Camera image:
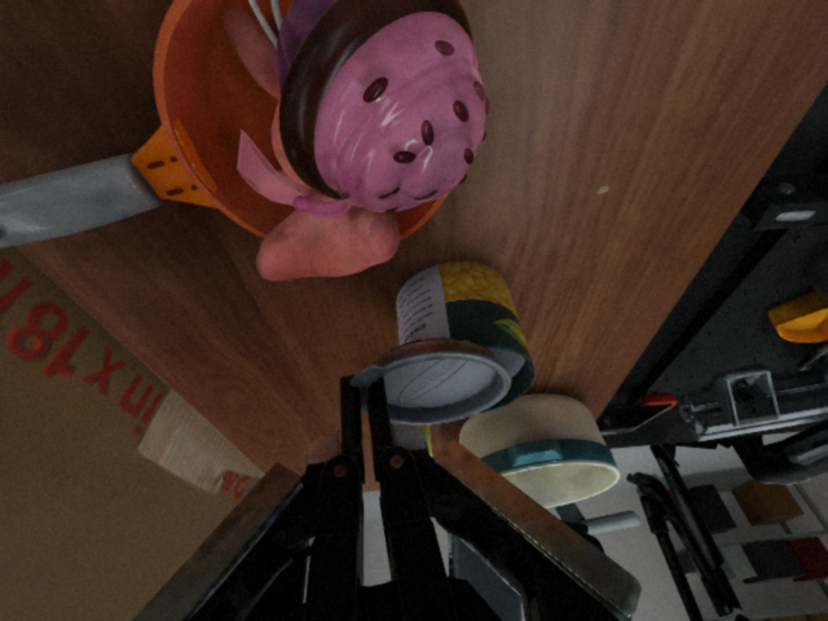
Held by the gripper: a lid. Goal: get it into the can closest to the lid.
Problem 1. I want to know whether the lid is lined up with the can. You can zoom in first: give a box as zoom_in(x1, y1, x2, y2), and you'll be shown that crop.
zoom_in(250, 190, 670, 610)
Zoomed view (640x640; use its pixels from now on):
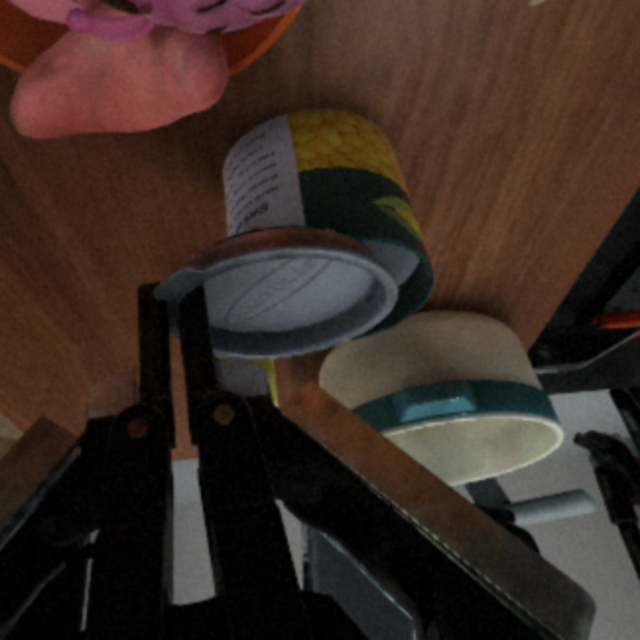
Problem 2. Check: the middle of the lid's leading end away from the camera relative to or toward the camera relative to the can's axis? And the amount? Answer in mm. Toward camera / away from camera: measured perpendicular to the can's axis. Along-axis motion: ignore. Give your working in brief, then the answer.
Leading end at (276, 283), can at (332, 297)
Gap along the axis ≈ 3.1 mm
Pushed straight in, it lands at (275, 274)
Its miss has a component of 31.0 px toward the camera
Scale that way ≈ 1.69 px/mm
Offset = 31.0 / 1.69 = 18.3 mm
Answer: toward, 18.3 mm
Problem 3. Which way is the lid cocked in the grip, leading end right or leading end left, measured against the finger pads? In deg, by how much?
right, 4 degrees
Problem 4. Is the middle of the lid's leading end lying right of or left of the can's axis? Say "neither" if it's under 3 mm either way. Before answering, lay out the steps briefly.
Leading end at (276, 283), can at (332, 297)
Gap along the axis ≈ 3.1 mm
Pushed straight in, it lands at (275, 274)
Its miss has a component of 52.8 px left
Scale that way ≈ 3.27 px/mm
Offset = 52.8 / 3.27 = 16.1 mm
Answer: left
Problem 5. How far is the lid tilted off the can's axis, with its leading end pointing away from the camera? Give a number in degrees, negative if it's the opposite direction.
-2
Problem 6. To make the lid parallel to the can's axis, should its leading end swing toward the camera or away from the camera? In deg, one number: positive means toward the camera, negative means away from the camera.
-2
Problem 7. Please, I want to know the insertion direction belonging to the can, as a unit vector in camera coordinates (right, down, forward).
[-0.07, -0.75, 0.66]
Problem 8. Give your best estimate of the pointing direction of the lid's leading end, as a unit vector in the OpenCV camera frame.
[-0.08, -0.76, 0.64]
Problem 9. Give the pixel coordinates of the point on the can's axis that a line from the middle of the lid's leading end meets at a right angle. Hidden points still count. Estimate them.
(334, 306)
